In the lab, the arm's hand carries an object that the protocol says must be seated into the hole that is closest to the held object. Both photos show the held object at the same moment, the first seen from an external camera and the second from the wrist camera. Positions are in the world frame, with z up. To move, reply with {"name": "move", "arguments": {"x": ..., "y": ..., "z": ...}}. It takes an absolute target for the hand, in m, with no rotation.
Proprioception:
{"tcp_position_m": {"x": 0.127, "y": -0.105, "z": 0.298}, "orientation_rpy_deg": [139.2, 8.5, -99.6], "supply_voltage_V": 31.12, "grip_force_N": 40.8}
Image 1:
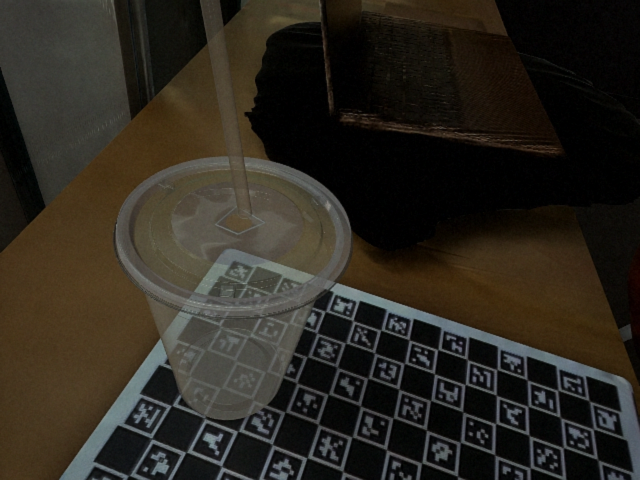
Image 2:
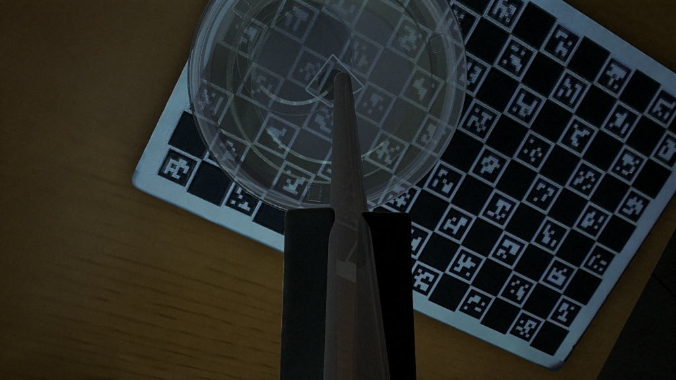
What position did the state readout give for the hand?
{"x": 0.127, "y": -0.105, "z": 0.298}
